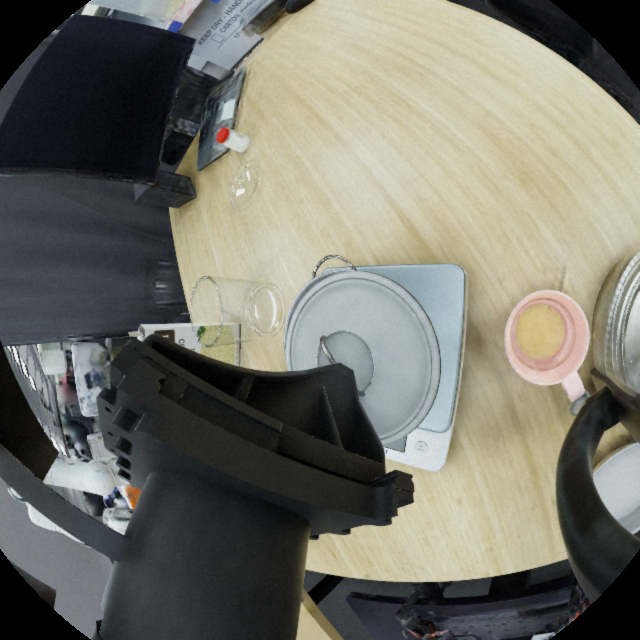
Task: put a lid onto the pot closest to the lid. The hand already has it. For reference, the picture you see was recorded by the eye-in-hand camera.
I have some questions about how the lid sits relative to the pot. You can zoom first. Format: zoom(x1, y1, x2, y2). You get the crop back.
zoom(230, 220, 600, 590)
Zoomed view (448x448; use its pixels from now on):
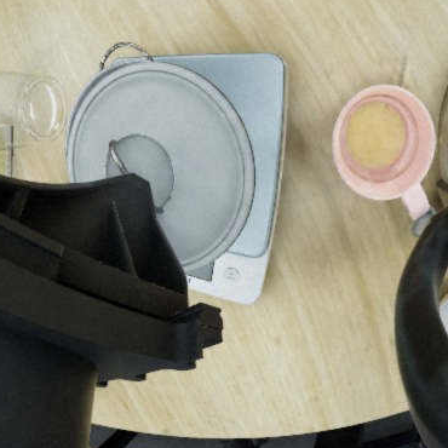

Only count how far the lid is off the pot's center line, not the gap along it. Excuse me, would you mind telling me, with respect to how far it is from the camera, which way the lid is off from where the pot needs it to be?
Too near the camera

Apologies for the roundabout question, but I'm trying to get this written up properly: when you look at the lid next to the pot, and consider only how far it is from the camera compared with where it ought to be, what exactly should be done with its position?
Move it farther from the camera
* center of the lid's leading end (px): (148, 172)
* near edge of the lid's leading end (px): (251, 144)
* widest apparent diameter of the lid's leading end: 212 px
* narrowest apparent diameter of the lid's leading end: 181 px
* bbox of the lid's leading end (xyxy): [72, 62, 255, 272]
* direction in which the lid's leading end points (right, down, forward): [0.63, -0.04, 0.78]
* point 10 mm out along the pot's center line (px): (121, 156)
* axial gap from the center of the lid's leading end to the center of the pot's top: 16.4 mm
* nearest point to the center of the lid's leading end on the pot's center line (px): (115, 158)
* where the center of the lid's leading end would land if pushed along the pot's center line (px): (163, 167)
